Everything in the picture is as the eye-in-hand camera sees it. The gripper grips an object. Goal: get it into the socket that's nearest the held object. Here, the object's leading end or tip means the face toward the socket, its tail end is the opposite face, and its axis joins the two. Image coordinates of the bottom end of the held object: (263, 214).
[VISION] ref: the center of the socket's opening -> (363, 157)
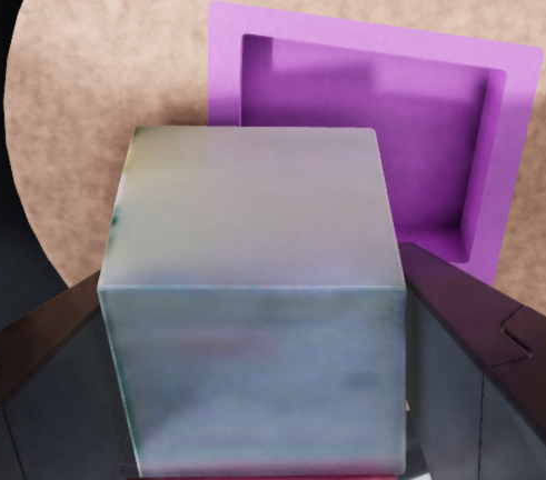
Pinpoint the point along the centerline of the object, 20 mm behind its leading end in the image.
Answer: (262, 286)
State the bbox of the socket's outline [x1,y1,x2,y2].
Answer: [225, 34, 517, 263]
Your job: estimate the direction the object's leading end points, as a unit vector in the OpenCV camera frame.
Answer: [-0.03, -0.55, 0.83]
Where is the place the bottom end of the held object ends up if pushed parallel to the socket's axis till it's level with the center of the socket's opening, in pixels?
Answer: (263, 202)
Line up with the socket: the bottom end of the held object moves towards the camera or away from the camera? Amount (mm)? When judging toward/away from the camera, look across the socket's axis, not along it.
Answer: 7.8 mm towards
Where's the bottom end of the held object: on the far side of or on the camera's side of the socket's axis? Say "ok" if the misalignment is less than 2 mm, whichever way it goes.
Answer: Far side
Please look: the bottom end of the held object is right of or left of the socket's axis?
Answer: Left
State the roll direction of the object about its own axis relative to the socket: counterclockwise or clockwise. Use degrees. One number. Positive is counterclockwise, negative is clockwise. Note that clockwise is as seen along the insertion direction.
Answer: 7.3
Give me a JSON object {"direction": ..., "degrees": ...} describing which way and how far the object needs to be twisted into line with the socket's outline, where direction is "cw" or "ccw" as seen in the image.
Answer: {"direction": "cw", "degrees": 7.3}
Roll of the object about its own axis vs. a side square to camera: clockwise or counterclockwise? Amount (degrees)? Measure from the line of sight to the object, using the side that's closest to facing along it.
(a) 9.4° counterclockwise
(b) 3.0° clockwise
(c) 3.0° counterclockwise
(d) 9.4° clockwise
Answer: c
